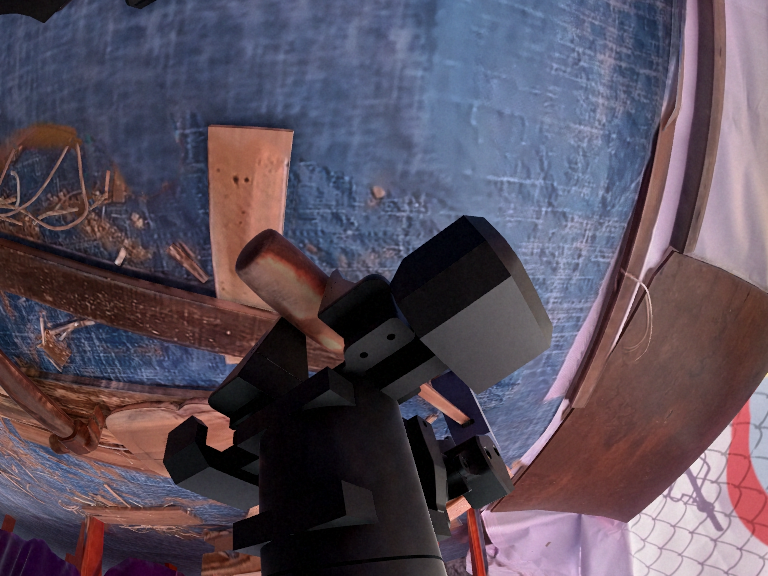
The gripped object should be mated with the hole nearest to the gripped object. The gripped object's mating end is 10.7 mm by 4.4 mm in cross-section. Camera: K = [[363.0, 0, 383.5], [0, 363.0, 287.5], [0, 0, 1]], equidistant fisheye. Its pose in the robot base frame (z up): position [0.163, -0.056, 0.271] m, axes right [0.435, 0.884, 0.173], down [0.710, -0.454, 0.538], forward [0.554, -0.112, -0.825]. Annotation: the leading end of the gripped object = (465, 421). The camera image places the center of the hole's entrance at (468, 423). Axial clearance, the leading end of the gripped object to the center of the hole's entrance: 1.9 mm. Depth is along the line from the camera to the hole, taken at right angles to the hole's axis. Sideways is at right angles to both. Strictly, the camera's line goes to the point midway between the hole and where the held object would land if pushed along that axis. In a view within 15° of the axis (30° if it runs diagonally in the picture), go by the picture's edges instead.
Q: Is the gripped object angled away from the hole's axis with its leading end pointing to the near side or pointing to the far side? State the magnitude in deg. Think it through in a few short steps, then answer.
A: Leading end at (465, 421)
50 mm back along its center line: (442, 403)
If it were straight, that would be at (448, 396)
The difference has a component of 1.7 px to the near side
At about 0.93 px/mm, that's 1.7 / 0.93 = 1.8 mm
Its rear end leans asin(1.8 / 50) = 2° that way, so its leading end points to the far side
Answer: far side, 2 degrees
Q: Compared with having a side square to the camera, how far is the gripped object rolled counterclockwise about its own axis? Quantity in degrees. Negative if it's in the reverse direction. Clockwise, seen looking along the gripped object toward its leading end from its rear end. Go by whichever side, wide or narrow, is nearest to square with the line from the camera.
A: -24
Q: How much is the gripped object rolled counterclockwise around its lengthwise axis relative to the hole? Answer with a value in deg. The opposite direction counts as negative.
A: 0
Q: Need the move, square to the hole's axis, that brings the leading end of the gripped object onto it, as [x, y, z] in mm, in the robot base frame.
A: [0.0, 1.3, 1.9]
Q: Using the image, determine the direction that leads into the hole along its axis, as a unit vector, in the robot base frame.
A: [1.00, 0.02, 0.00]
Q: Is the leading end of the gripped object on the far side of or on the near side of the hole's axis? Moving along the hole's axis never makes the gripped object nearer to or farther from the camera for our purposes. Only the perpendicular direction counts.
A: far side
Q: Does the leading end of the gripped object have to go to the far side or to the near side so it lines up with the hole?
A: near side
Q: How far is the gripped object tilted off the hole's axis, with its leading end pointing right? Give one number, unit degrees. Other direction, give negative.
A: 9
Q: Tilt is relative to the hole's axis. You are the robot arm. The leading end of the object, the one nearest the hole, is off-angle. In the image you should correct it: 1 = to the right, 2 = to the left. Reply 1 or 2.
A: 2
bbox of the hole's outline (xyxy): [462, 419, 473, 427]
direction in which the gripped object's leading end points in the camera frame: [0.57, 0.59, 0.58]
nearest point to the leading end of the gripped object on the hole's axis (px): (467, 422)
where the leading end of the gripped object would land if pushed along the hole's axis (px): (466, 422)
